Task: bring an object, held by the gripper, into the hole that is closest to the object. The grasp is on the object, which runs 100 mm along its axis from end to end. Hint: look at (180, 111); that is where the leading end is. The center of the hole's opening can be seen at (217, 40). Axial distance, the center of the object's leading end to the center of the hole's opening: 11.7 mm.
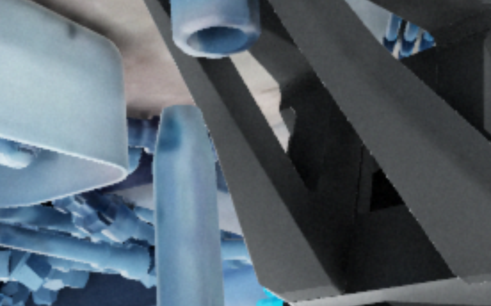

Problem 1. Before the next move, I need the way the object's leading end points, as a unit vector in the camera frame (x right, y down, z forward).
[-0.06, -0.94, 0.32]
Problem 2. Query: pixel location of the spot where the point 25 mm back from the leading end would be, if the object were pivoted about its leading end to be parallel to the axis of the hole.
(189, 257)
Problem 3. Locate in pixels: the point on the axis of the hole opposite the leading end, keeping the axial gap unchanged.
(222, 103)
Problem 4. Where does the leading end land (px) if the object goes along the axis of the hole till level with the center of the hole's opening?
(177, 49)
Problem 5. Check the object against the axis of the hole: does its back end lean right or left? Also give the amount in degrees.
0°
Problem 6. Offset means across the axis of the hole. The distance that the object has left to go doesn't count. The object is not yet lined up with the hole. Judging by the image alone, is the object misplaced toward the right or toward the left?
Toward the left
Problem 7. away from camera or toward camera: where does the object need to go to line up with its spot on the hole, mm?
toward camera, 2.5 mm
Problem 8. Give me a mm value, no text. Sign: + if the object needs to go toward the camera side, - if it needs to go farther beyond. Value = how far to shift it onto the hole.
2.5
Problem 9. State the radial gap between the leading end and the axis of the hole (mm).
7.5 mm
